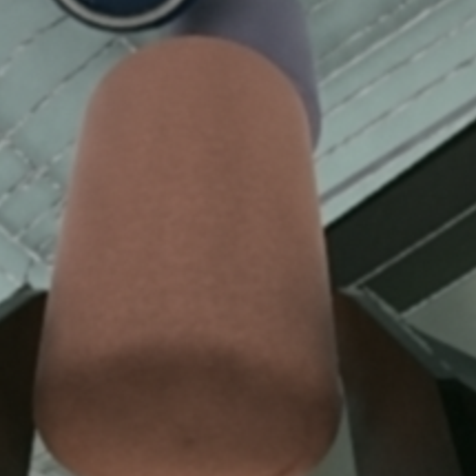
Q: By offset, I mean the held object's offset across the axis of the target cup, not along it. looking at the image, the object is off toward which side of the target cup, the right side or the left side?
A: the left side
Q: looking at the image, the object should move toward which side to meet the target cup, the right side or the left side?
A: the right side
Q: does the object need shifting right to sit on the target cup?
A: yes
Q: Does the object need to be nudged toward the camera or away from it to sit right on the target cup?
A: Away from it
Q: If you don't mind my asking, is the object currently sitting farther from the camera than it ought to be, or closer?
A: closer
